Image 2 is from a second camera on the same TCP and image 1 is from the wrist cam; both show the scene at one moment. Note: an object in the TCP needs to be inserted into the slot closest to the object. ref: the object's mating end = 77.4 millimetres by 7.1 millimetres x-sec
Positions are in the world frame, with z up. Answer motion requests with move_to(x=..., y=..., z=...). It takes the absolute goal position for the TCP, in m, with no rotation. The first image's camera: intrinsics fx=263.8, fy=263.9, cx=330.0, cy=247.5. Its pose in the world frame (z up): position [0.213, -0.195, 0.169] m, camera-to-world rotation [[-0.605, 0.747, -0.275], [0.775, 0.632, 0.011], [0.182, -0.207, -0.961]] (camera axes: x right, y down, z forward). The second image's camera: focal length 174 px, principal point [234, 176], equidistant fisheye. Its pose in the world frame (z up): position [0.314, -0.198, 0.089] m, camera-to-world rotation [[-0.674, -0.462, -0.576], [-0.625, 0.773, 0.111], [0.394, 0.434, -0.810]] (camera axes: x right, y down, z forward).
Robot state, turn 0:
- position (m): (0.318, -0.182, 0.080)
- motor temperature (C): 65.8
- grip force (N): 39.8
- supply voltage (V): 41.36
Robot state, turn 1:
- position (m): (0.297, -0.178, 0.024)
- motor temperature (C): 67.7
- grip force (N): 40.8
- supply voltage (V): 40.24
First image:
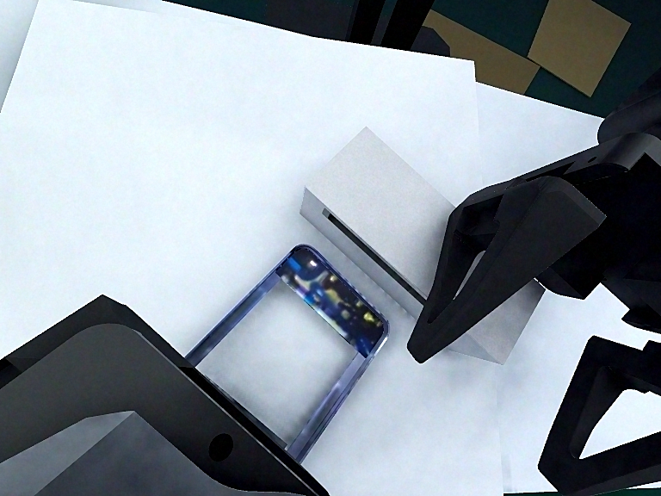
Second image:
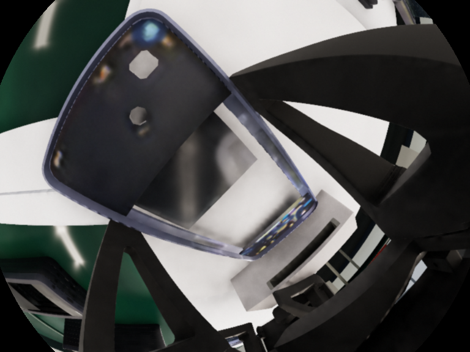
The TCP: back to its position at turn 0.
move_to(x=0.318, y=-0.182, z=0.080)
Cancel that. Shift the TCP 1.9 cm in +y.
move_to(x=0.297, y=-0.159, z=0.024)
